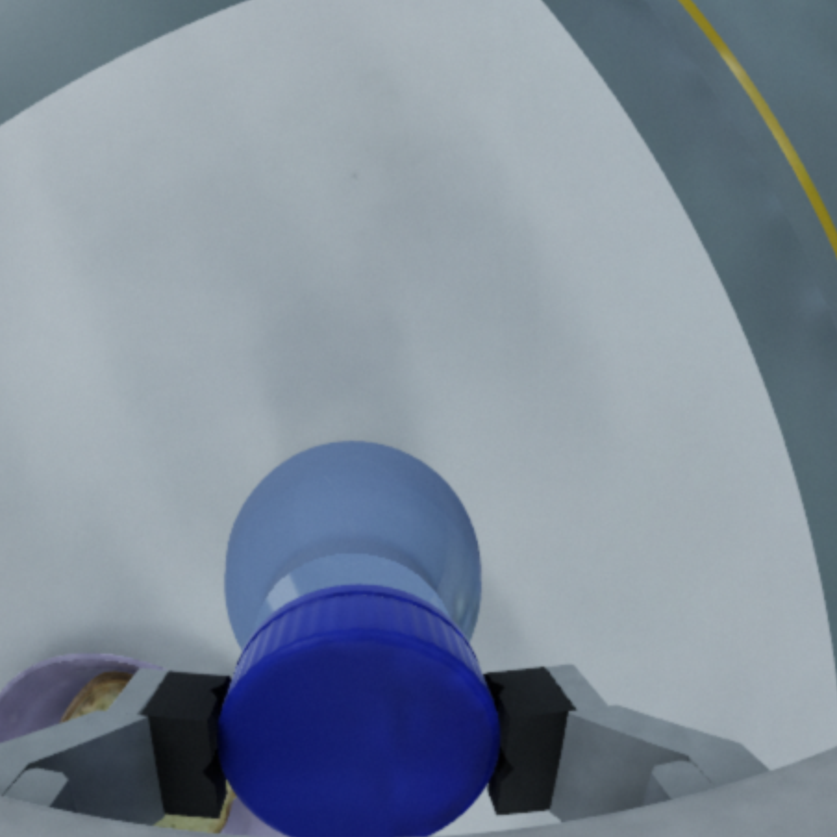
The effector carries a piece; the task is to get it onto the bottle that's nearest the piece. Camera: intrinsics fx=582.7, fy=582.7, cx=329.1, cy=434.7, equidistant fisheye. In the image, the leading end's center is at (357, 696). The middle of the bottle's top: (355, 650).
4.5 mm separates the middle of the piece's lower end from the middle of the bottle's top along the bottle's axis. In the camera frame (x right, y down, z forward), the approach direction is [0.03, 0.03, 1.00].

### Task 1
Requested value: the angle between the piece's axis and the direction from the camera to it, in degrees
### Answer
29.4 deg

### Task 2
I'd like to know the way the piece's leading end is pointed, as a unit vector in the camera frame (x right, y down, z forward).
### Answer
[0.04, -0.06, 1.00]

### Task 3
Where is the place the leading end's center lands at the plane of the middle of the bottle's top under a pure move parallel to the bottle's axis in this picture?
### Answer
(357, 686)

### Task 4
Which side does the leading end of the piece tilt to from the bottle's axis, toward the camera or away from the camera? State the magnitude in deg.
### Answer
Toward, 5.4 deg

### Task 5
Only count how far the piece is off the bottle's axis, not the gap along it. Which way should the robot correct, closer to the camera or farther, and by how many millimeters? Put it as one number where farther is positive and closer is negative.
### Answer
-6.7 mm

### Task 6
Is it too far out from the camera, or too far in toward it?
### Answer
Too far out from the camera, 6.7 mm.

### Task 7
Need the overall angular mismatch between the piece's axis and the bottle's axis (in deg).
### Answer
5.4 deg
